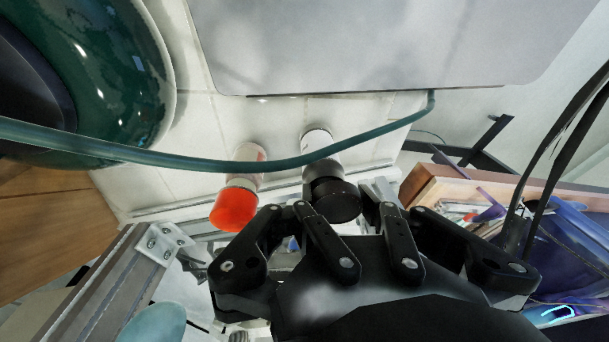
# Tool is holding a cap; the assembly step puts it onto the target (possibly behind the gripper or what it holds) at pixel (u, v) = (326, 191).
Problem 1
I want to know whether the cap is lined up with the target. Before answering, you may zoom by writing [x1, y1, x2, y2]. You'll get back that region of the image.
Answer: [280, 140, 380, 240]
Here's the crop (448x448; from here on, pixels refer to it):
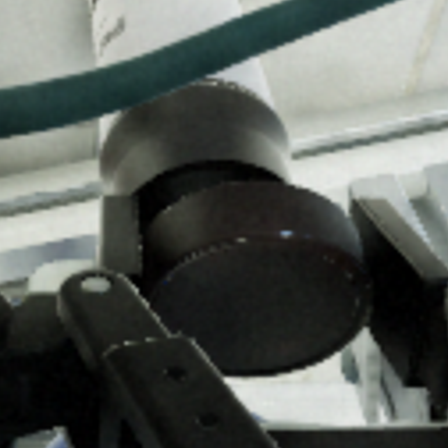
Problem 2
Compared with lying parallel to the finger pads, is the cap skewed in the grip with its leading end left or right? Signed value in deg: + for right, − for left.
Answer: 1
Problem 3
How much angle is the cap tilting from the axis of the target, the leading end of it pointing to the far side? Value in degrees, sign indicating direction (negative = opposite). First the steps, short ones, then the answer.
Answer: Leading end at (246, 259)
10 mm back along its center line: (252, 298)
If it were straight, that would be at (256, 298)
The difference has a component of 0.7 px to the near side
At about 3.14 px/mm, that's 0.7 / 3.14 = 0.2 mm
Its tail end leans asin(0.2 / 10) = 1° that way, so its leading end points to the far side
Answer: 1
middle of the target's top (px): (207, 230)
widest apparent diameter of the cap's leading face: 224 px
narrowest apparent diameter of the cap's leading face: 146 px
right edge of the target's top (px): (302, 210)
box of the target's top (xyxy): [114, 160, 301, 289]
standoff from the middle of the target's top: 9.4 mm
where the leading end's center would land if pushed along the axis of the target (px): (237, 225)
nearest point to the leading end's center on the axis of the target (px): (214, 263)
